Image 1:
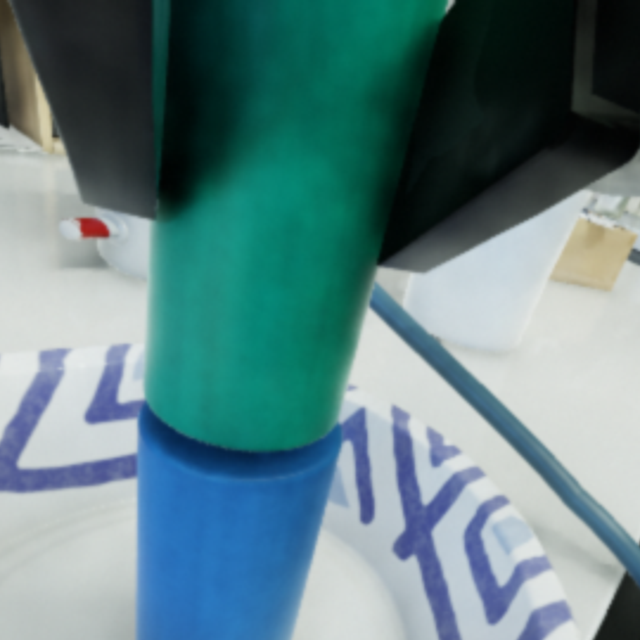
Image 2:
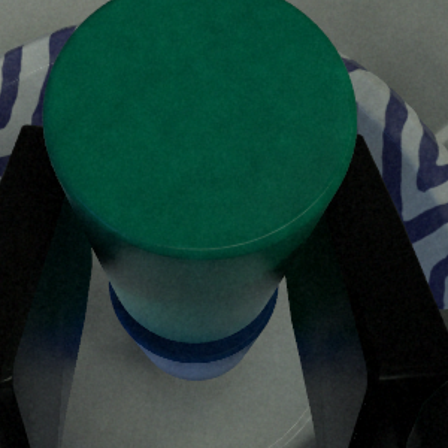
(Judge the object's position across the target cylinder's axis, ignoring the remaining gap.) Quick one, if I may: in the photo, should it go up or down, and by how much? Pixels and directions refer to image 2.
Down, 3 mm
